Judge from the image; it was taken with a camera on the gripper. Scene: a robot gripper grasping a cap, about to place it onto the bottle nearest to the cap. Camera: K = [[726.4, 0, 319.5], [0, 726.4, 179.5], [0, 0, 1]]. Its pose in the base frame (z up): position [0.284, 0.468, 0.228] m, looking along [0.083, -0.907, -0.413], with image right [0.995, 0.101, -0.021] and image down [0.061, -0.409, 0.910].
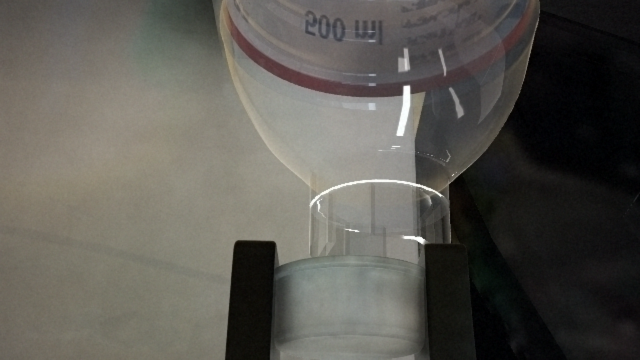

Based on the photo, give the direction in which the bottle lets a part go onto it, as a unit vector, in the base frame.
[0.00, 0.00, -1.00]
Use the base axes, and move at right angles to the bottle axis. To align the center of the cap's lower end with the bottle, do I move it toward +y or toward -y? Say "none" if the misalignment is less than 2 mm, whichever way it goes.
+y
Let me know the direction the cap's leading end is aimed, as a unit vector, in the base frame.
[-0.01, 0.02, -1.00]
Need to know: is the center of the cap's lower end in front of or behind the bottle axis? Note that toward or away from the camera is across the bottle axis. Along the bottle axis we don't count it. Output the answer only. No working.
behind
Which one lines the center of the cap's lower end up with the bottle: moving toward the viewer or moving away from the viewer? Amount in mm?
2 mm toward
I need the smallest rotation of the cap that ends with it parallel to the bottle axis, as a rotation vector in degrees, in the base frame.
[-1, -1, 0]
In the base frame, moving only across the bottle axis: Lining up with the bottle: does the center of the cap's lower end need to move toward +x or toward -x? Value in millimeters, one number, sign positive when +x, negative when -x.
5
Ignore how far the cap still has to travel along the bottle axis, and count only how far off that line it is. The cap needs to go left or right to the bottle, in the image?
Right
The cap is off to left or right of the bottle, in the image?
Left
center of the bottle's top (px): [379, 254]
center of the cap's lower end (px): [349, 278]
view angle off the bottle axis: 71 degrees
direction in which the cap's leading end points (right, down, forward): [0.01, -0.92, 0.40]
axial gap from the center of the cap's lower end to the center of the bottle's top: 4 mm
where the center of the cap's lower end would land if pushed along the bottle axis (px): [349, 257]
